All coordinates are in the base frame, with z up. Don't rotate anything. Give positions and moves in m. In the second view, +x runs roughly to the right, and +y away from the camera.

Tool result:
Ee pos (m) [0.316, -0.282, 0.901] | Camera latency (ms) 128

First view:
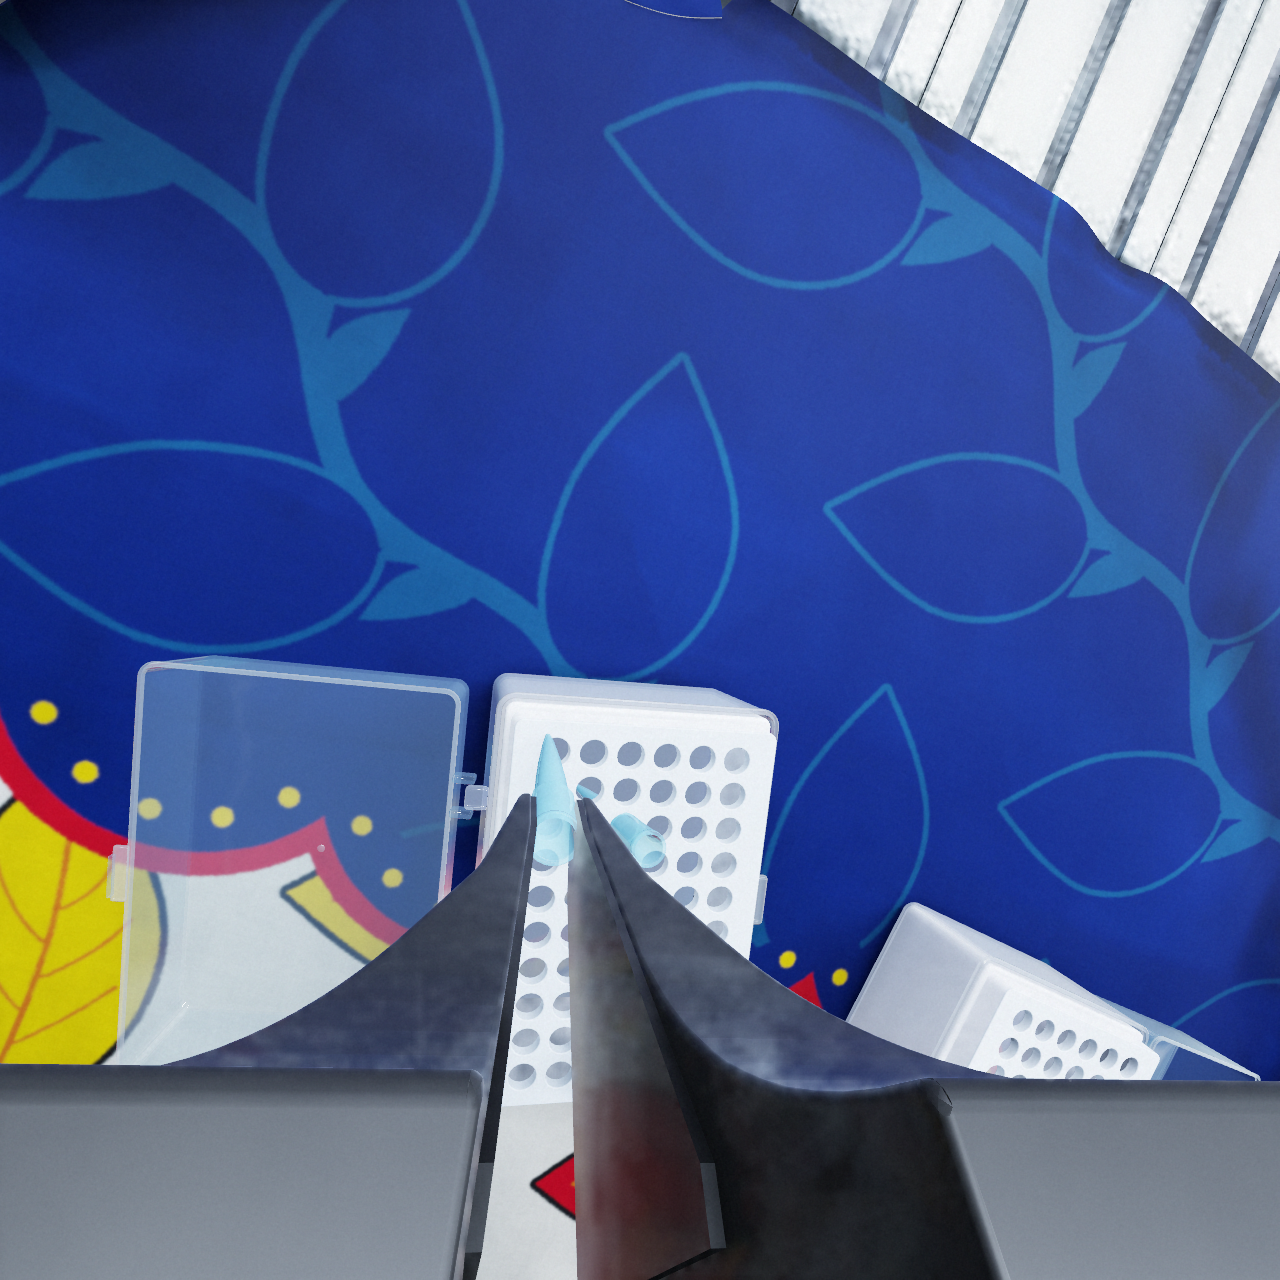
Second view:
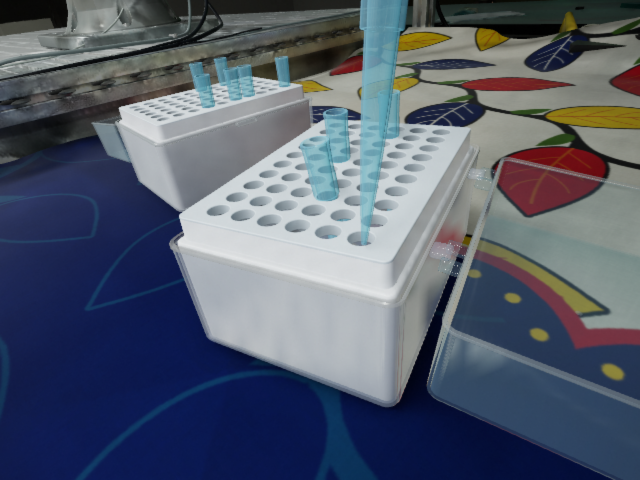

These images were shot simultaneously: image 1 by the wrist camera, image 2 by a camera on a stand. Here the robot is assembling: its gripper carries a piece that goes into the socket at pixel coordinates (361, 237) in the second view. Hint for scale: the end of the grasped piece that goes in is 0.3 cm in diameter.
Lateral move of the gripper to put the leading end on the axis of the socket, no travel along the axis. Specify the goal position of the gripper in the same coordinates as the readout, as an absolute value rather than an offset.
[0.316, -0.277, 0.901]

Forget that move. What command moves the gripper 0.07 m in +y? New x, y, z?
[0.316, -0.212, 0.901]
